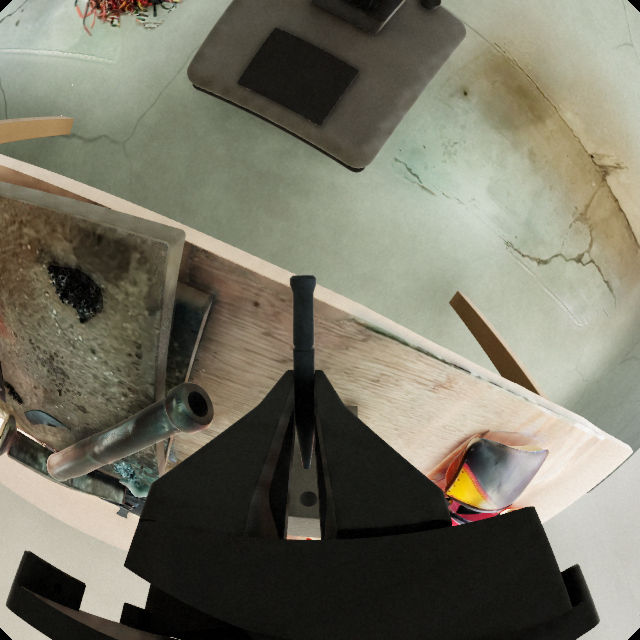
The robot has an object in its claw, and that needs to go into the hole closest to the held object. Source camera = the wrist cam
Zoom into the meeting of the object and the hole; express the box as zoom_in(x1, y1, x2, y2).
zoom_in(260, 400, 400, 540)
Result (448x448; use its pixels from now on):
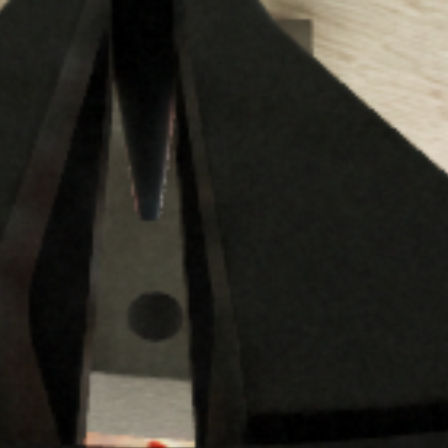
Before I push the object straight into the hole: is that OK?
Not yet. Swing the object's tail end 21° nearer to the camera, pivoting on its leading end. Then guide it straight in.
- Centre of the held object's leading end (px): [149, 214]
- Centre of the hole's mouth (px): [155, 316]
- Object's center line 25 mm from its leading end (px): [144, 52]
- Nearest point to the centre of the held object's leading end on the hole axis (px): [149, 214]
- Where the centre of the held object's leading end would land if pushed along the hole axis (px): [155, 316]
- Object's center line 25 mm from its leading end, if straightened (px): [143, 102]
